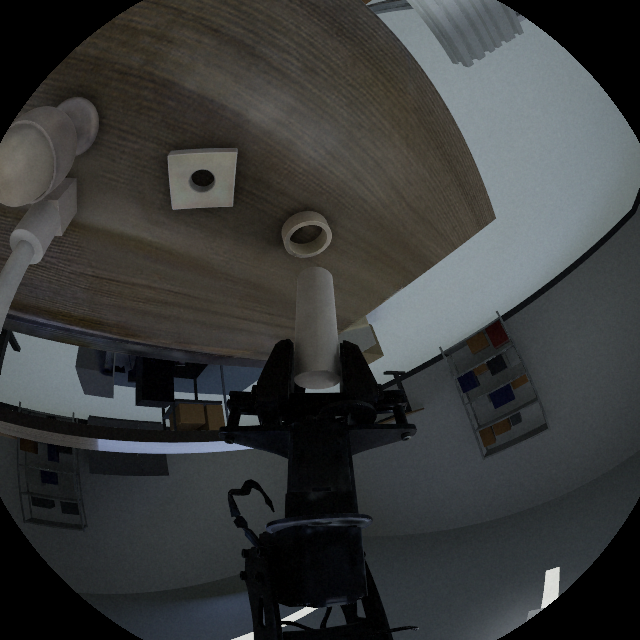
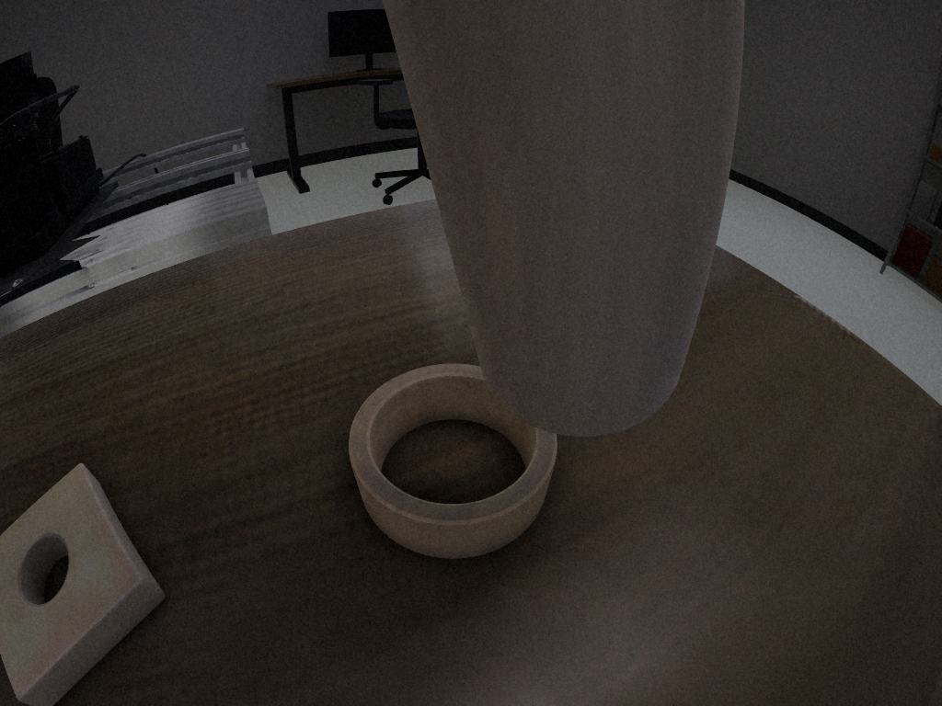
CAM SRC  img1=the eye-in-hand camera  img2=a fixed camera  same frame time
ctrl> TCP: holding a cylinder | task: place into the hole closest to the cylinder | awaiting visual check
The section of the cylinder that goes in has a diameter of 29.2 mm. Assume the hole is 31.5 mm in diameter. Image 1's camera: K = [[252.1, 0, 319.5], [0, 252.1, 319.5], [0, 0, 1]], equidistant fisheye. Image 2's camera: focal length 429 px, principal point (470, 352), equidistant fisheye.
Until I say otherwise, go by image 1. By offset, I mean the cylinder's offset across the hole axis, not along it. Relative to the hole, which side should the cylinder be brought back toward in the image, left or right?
Right
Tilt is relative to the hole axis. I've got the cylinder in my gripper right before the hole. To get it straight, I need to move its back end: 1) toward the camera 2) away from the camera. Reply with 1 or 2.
2
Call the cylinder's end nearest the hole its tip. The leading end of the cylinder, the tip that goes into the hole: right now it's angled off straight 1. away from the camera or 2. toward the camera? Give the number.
1
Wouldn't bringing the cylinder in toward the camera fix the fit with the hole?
Yes
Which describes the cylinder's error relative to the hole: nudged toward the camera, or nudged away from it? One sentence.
It's nudged away from the camera.
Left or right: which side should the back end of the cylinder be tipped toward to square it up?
Right
